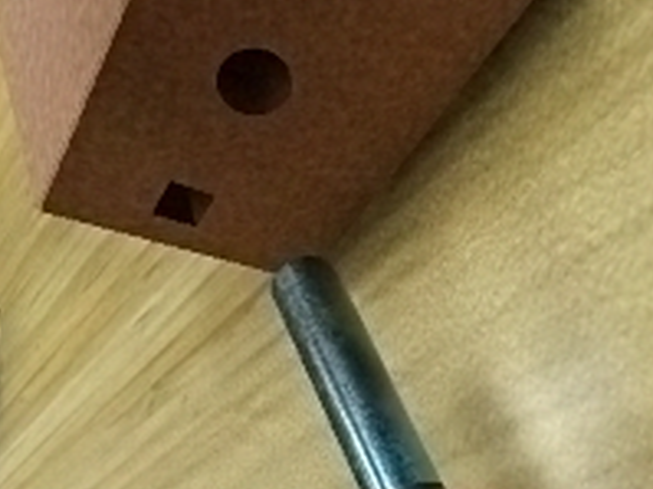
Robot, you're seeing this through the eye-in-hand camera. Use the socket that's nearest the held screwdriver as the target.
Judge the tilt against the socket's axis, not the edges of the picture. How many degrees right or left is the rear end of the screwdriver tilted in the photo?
6° right.
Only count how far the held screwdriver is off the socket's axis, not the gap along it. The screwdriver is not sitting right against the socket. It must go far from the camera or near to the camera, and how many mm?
Near to the camera, by 3.2 mm.
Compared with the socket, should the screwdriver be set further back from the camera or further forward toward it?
Further forward
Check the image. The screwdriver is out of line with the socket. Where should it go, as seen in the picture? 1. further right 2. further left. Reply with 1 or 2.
1
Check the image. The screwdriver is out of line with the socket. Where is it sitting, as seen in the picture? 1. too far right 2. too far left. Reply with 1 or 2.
2
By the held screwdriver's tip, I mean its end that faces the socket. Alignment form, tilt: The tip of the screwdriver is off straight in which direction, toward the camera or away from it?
The tip is off straight by 5° away from the camera.
